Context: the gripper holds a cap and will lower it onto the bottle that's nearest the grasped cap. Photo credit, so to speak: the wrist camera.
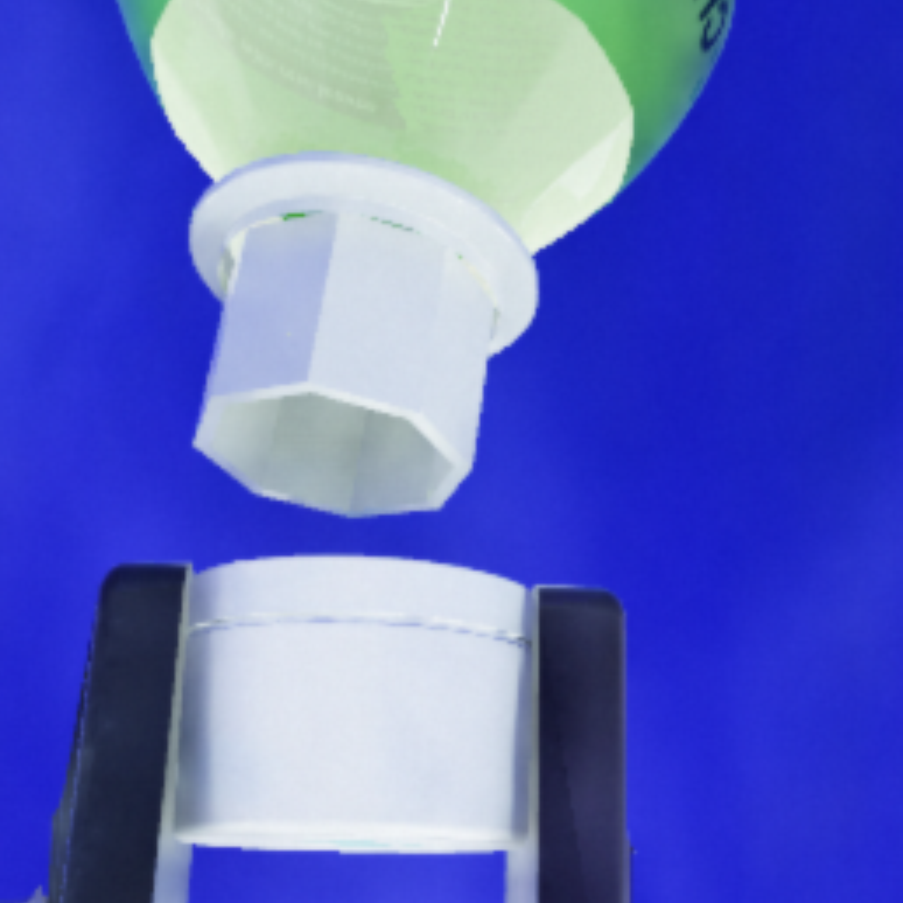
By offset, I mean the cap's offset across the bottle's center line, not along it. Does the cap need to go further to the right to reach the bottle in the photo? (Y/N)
N
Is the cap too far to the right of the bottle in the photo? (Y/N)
Y
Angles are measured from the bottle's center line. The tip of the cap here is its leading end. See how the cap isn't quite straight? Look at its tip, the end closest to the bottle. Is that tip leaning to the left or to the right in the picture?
Left
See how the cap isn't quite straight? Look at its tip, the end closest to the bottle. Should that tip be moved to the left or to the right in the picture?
Right
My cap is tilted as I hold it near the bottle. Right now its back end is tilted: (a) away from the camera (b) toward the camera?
a
